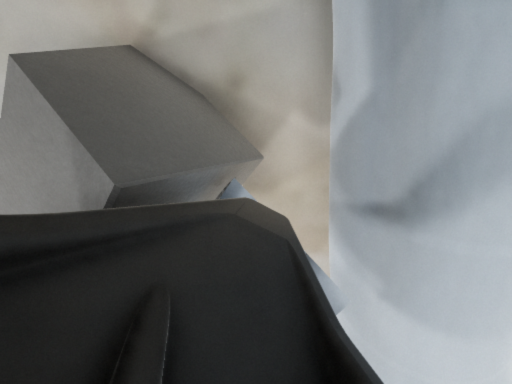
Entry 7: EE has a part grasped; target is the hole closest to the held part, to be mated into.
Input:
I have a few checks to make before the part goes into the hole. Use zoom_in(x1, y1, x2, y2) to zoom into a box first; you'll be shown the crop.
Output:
zoom_in(150, 150, 260, 260)
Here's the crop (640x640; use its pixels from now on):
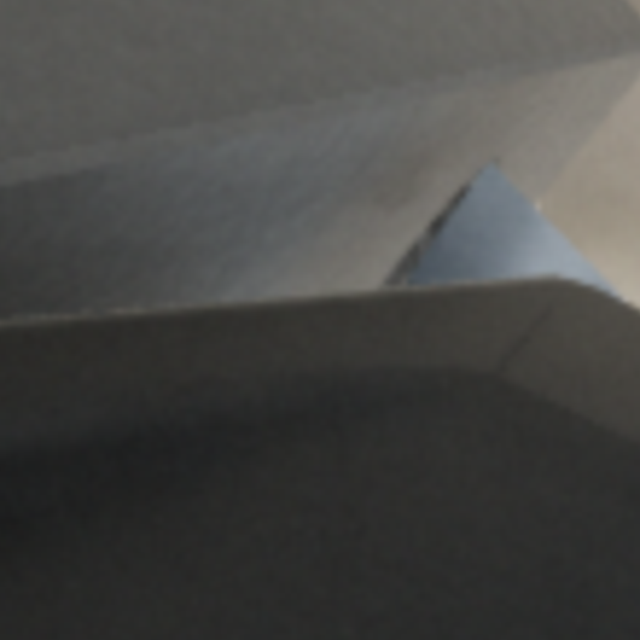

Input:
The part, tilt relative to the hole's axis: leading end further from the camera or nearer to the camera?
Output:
further

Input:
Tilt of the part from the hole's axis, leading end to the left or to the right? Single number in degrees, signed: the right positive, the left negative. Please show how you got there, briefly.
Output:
Leading end at (378, 307)
10 mm back along its center line: (517, 481)
If it were straight, that would be at (529, 475)
The difference has a component of 12.9 px to the left
At about 23.83 px/mm, that's 12.9 / 23.83 = 0.5 mm
Its tail end leans asin(0.5 / 10) = 3° that way, so its leading end points to the right
Final answer: 3

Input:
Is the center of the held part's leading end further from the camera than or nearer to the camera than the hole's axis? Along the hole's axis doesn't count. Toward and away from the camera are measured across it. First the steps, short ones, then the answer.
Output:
Leading end at (378, 307), hole at (382, 295)
Gap along the axis ≈ 2.5 mm
Pushed straight in, it lands at (341, 266)
Its miss has a component of 48.6 px nearer to the camera
Scale that way ≈ 5.83 px/mm
Offset = 48.6 / 5.83 = 8.3 mm
Final answer: nearer
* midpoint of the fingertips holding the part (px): (517, 515)
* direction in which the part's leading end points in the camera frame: [-0.63, -0.72, 0.29]
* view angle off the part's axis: 69 degrees
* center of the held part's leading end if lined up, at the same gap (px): (415, 331)
